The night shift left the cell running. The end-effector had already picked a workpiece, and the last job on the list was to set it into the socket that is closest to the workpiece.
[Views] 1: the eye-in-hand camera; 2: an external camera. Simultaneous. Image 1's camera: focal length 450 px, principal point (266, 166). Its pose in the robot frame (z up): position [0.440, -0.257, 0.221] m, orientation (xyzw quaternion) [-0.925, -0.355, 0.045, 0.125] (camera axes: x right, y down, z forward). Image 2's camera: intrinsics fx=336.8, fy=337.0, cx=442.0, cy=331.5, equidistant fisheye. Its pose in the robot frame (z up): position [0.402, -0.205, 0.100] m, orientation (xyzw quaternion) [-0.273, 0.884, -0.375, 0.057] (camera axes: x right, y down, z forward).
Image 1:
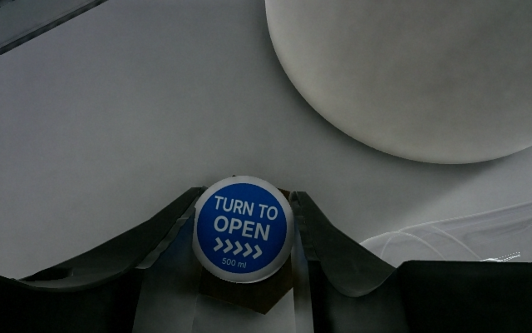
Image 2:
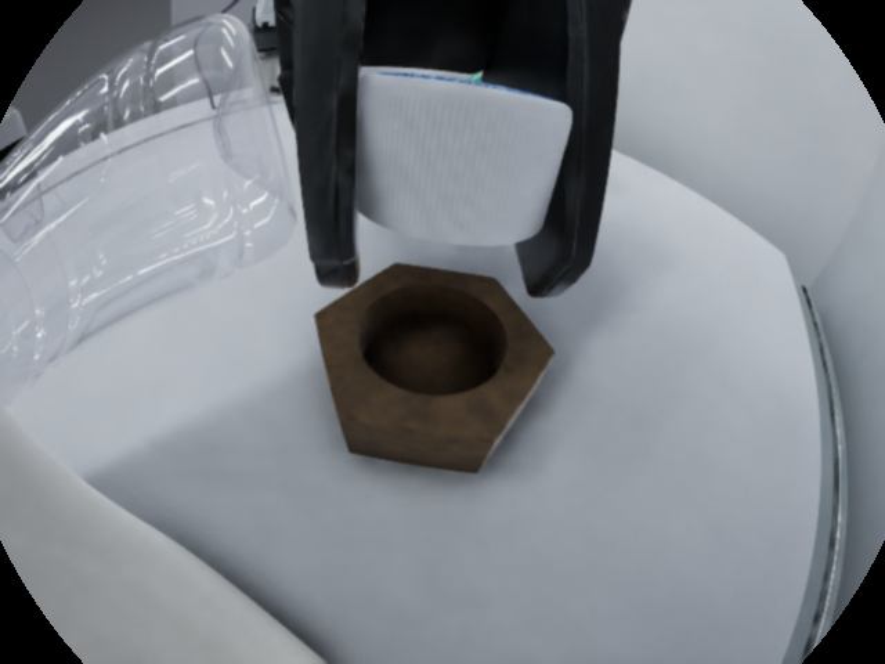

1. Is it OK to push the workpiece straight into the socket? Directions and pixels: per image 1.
Yes. It's lined up and straight, so push it straight in.
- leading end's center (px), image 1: (246, 233)
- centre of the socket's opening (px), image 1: (248, 241)
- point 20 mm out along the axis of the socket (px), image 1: (246, 235)
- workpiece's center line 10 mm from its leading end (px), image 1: (243, 230)
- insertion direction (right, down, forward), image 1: [-0.01, 0.26, 0.96]
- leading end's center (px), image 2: (448, 198)
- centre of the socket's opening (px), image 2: (433, 331)
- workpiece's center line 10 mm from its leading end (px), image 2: (458, 136)
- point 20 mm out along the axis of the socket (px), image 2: (443, 249)
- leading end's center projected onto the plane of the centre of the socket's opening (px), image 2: (432, 330)
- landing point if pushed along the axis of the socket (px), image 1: (248, 243)
